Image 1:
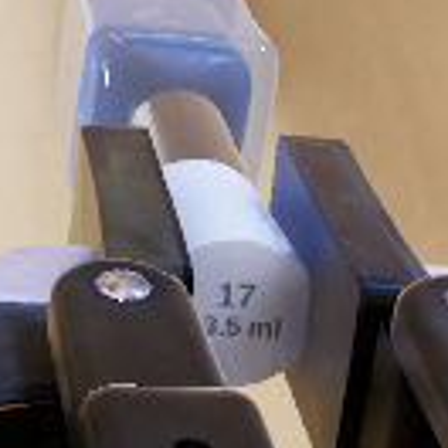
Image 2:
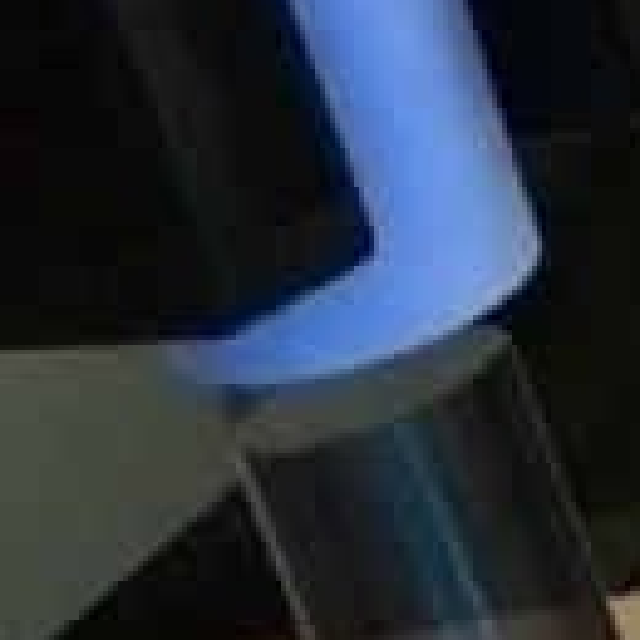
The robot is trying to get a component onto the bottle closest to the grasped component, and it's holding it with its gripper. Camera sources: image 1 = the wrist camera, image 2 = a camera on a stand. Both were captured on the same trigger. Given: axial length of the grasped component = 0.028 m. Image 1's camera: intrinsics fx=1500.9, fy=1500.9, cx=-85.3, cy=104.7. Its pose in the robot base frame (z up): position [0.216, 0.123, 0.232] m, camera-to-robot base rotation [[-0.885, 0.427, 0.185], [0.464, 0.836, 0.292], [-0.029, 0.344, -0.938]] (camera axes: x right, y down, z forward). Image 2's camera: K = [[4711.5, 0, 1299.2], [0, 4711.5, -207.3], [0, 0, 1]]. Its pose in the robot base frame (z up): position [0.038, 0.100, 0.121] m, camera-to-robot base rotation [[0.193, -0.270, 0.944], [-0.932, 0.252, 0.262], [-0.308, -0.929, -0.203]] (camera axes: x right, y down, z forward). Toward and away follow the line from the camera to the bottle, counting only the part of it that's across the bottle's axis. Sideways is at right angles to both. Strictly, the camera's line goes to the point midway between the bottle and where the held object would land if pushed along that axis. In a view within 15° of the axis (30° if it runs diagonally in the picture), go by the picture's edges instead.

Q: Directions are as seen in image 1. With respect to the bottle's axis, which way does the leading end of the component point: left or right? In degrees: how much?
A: 3° left
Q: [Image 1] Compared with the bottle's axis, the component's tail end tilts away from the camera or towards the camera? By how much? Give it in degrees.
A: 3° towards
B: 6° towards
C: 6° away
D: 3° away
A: B
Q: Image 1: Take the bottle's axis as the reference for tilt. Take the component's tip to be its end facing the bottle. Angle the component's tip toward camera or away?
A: toward
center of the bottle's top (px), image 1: (203, 210)
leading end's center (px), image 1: (193, 228)
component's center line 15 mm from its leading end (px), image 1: (214, 271)
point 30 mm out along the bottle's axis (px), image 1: (248, 330)
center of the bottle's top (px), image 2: (368, 387)
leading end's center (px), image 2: (357, 302)
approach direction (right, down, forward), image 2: [0.31, 0.93, 0.20]
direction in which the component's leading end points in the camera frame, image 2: [0.22, 0.93, 0.28]
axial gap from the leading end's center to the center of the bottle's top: 3.4 mm
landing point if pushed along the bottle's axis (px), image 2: (383, 370)
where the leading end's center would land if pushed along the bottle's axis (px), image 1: (189, 216)
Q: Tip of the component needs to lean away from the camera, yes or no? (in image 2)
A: No
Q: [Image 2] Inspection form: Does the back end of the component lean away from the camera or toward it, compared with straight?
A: The back end leans 6° toward the camera.
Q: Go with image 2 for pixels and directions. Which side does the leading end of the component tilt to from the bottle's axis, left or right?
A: left
